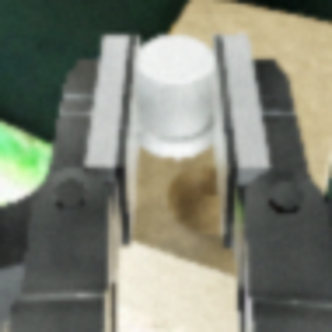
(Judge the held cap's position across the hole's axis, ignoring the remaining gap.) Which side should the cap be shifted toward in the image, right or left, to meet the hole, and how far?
Right, 8.4 mm
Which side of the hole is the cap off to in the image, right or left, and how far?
Left, 8.4 mm
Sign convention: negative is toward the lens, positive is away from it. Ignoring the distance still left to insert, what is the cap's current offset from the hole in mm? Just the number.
-2.9
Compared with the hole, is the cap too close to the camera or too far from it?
Too close
